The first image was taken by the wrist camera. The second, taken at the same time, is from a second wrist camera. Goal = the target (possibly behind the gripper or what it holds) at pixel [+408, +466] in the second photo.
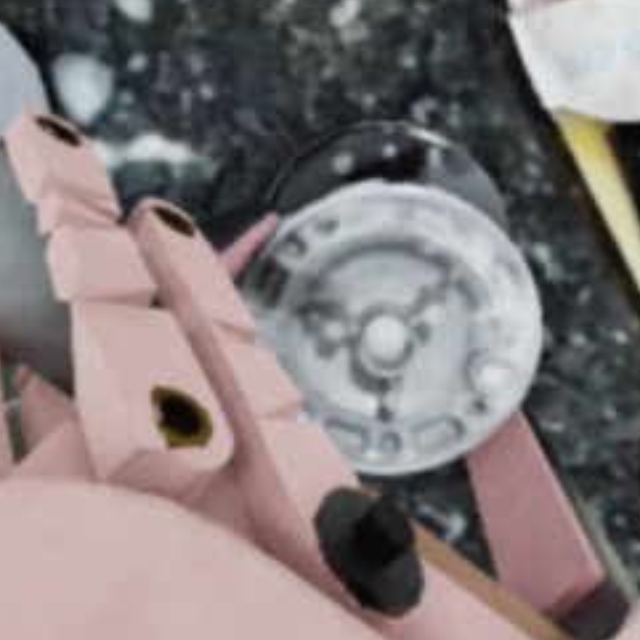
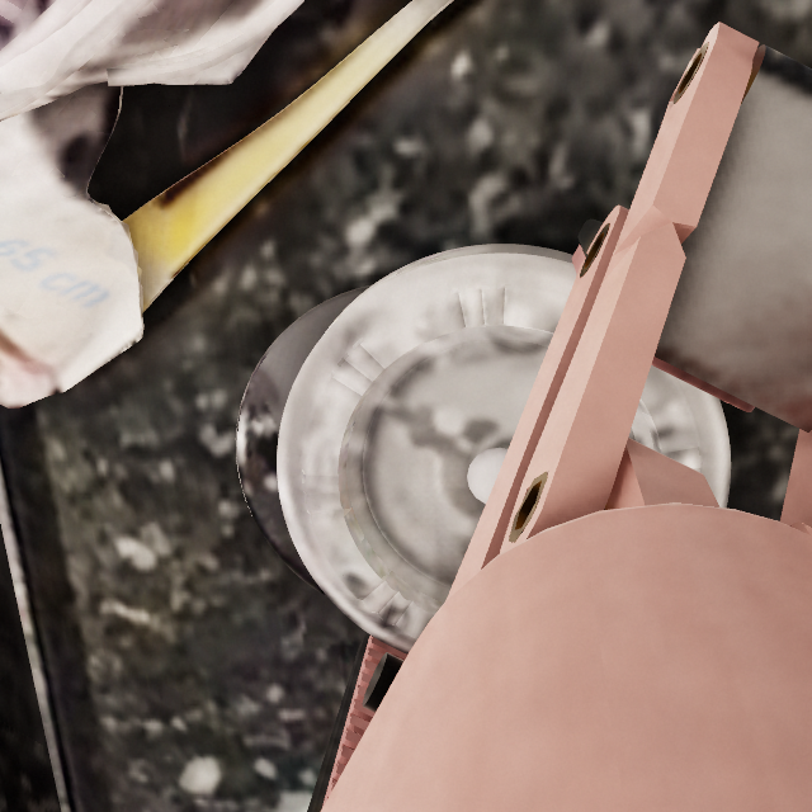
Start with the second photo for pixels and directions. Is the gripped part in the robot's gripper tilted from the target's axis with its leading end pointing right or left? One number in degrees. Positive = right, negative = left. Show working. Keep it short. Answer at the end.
Leading end at (499, 455)
10 mm back along its center line: (498, 475)
If it were straight, that would be at (495, 476)
The difference has a component of 2.9 px right
At about 5.79 px/mm, that's 2.9 / 5.79 = 0.5 mm
Its tail end leans asin(0.5 / 10) = 3° that way, so its leading end points left
=> -3

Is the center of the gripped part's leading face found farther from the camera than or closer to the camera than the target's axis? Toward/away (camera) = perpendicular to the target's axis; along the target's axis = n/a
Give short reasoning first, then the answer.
Leading end at (499, 455), target at (408, 466)
Gap along the axis ≈ 4.6 mm
Pushed straight on, it lands at (500, 447)
Its miss has a component of 43.8 px closer to the camera
Scale that way ≈ 4.91 px/mm
Offset = 43.8 / 4.91 = 8.9 mm
=> closer

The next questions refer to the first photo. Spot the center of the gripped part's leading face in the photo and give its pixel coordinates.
(384, 321)

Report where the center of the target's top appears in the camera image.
(383, 252)

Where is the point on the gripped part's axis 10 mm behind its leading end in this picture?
(385, 335)

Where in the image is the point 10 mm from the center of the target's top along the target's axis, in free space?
(383, 259)

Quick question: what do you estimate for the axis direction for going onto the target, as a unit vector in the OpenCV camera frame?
[0.03, -0.17, 0.99]

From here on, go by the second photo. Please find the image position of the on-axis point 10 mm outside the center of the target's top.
(400, 486)

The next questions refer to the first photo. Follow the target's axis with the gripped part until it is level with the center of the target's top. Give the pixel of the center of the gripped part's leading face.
(384, 316)

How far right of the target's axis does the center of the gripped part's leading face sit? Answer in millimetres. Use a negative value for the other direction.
0.6

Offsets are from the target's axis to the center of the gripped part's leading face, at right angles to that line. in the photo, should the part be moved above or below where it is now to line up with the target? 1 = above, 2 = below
1

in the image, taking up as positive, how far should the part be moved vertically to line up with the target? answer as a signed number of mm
+18.1 mm
